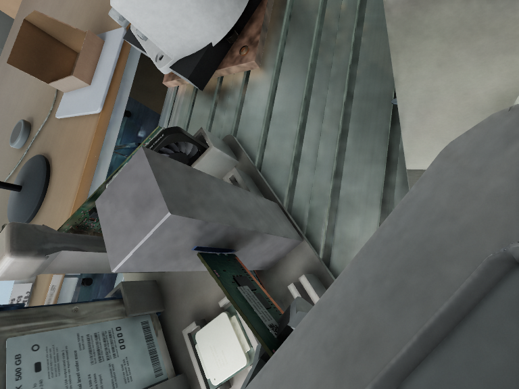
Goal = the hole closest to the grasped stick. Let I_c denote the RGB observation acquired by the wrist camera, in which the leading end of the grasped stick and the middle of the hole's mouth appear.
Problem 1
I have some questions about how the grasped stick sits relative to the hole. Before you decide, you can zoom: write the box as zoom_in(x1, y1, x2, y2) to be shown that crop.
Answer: zoom_in(130, 200, 300, 370)
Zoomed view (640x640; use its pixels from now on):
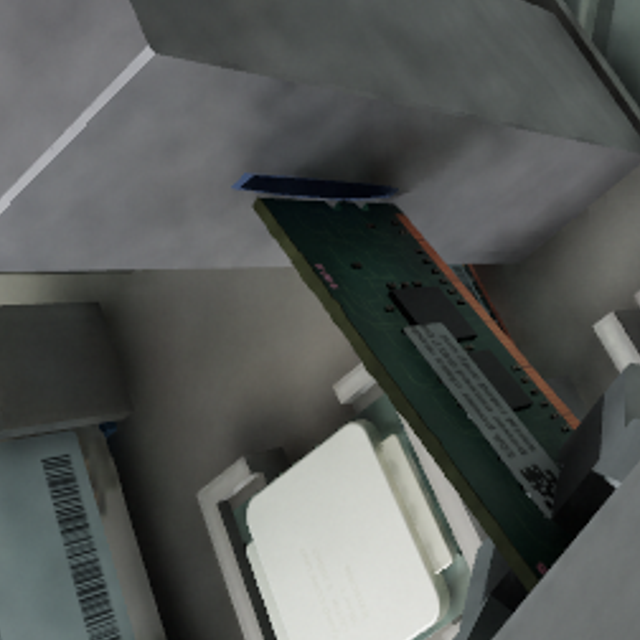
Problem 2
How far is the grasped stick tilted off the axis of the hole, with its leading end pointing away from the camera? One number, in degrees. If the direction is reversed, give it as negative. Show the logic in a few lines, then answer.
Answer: If it were straight, the grasped stick would be seen about 66° from end-on
It's seen about 59° from end-on
Its back end leans 66 - 59 = 7° closer to the camera, so its leading end points farther from the camera
Answer: 7
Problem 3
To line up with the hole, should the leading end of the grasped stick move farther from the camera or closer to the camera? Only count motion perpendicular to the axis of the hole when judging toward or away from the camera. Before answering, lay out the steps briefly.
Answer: Leading end at (329, 204), hole at (322, 189)
Gap along the axis ≈ 1.0 mm
Pushed straight in, it lands at (326, 198)
Its miss has a component of 10.2 px farther from the camera
Scale that way ≈ 2.78 px/mm
Offset = 10.2 / 2.78 = 3.7 mm
Answer: Closer
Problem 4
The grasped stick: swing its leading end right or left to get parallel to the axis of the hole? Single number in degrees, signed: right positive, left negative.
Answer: 10
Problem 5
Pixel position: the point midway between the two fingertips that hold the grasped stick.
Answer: (607, 480)
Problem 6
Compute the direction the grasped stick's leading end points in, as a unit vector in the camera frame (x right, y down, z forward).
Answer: [-0.62, -0.55, 0.56]
